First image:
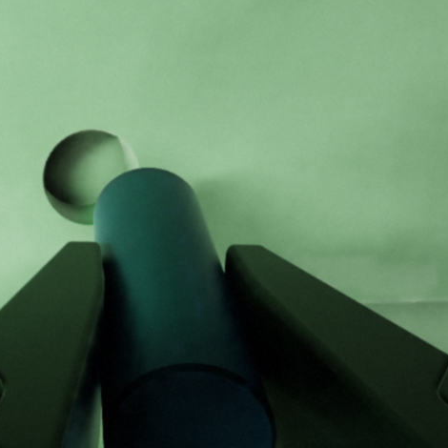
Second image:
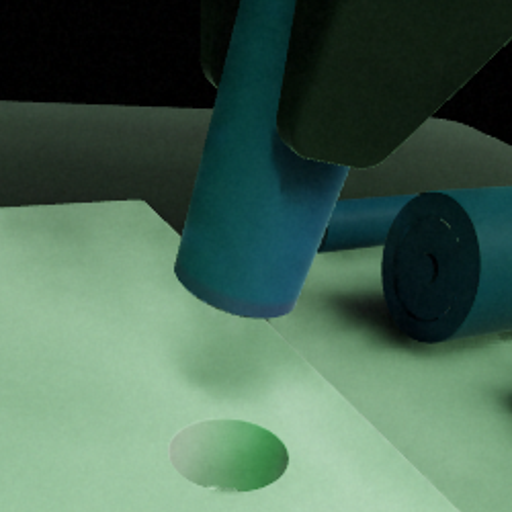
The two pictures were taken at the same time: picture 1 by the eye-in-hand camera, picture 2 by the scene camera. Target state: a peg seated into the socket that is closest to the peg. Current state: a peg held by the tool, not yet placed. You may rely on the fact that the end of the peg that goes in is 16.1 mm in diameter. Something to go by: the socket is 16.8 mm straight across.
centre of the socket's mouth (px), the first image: [91, 177]
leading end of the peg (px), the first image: [147, 216]
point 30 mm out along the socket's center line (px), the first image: [122, 223]
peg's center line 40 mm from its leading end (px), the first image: [178, 382]
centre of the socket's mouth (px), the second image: [228, 451]
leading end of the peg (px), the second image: [234, 287]
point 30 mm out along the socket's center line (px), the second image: [249, 241]
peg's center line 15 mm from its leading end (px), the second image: [274, 166]
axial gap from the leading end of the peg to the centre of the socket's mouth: 22 mm
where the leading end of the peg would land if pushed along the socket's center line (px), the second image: [222, 430]
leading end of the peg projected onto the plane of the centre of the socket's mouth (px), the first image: [120, 183]
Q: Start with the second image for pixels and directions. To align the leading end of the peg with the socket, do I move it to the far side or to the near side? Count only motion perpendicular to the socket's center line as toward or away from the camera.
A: near side
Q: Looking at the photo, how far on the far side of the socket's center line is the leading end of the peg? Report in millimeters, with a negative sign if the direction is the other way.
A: 5
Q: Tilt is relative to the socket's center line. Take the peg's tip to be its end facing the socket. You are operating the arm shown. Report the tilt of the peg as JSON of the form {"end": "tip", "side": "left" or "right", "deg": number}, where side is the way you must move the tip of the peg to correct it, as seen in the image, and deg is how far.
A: {"end": "tip", "side": "right", "deg": 12}
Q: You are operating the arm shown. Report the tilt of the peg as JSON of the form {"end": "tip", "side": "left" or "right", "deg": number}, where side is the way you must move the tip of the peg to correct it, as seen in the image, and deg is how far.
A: {"end": "tip", "side": "right", "deg": 12}
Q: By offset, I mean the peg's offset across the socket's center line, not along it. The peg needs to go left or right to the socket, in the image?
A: Right
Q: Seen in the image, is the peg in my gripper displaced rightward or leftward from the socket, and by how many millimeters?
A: Leftward, 1 mm
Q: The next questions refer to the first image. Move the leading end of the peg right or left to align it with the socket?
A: left
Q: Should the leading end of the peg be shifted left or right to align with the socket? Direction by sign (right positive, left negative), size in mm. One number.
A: -5
